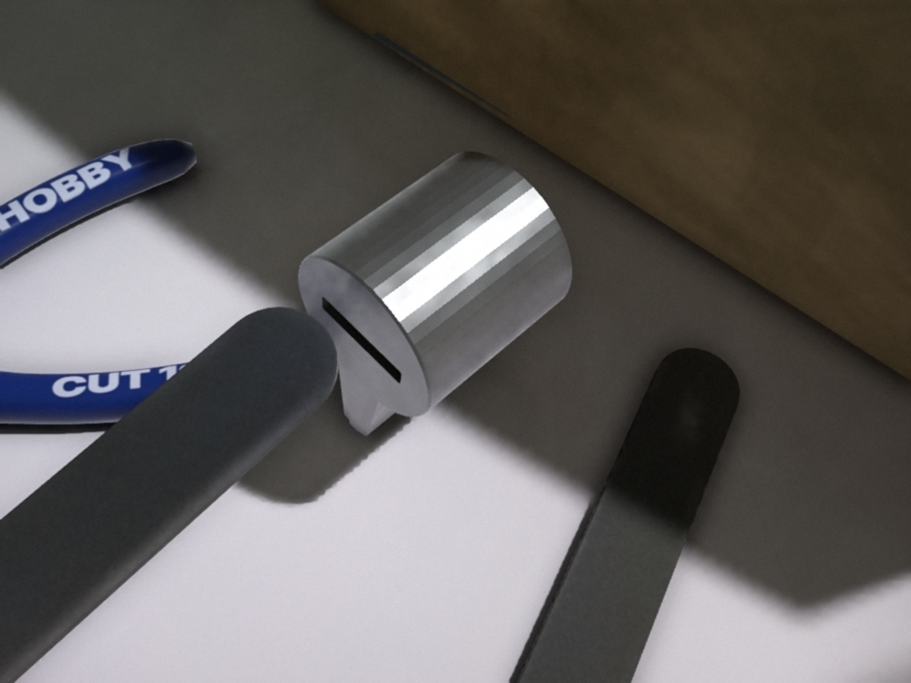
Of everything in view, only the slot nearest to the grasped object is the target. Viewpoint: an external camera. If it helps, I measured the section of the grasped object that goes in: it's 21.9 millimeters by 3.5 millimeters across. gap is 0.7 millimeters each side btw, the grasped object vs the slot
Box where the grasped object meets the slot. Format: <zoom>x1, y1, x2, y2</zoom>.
<zoom>40, 80, 570, 610</zoom>
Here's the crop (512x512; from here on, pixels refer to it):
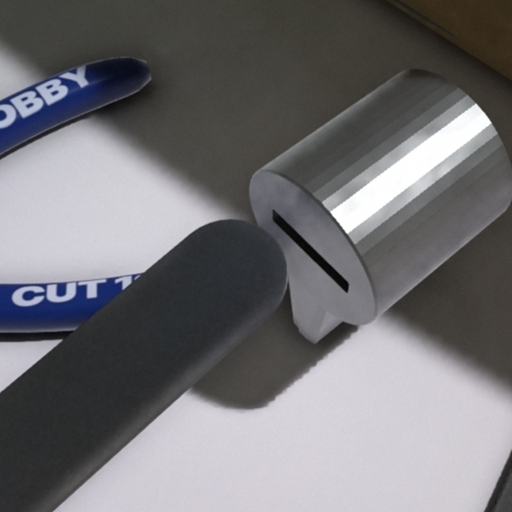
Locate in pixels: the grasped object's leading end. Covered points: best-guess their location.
(272, 237)
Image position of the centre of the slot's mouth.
(309, 250)
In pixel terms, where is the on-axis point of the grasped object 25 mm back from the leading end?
(171, 324)
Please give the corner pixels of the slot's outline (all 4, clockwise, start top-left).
(272, 208), (349, 283), (347, 294), (272, 220)
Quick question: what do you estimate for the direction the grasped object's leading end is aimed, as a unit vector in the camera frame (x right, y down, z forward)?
[0.70, -0.65, 0.31]
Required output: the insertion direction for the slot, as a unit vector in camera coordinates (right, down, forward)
[0.70, -0.57, 0.43]
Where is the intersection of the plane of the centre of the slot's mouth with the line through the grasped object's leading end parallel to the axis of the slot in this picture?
(303, 214)
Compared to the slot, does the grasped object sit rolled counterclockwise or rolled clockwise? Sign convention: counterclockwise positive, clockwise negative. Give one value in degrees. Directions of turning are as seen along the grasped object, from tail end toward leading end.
-3
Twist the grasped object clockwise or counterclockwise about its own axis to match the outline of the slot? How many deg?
3° counterclockwise
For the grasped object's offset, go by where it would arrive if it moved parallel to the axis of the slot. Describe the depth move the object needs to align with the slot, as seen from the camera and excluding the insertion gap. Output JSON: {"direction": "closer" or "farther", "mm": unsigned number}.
{"direction": "farther", "mm": 9.0}
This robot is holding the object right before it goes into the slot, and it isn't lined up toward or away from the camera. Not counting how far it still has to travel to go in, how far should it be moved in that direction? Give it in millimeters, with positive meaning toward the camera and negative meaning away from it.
-9.0 mm
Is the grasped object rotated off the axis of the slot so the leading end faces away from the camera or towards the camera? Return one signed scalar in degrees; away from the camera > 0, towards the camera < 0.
-7
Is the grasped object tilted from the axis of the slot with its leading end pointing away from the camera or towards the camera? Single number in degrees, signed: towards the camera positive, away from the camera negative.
7
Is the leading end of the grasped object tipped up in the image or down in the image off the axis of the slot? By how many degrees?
4° up
